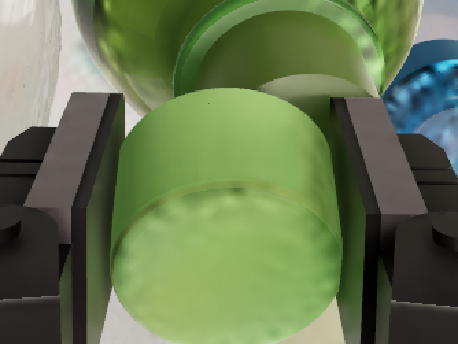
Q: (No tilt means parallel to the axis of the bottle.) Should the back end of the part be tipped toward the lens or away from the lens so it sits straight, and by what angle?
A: Toward the lens, 4°
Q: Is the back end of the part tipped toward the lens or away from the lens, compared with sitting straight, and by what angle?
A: Away from the lens, 4°
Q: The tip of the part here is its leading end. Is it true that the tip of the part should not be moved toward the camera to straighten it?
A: Yes
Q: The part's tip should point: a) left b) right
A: a
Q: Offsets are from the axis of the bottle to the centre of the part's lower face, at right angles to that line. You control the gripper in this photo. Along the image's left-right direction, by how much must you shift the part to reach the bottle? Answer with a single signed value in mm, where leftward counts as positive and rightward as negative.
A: -10.6 mm
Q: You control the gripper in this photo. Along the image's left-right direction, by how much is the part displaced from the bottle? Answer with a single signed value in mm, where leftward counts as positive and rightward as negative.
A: +10.6 mm
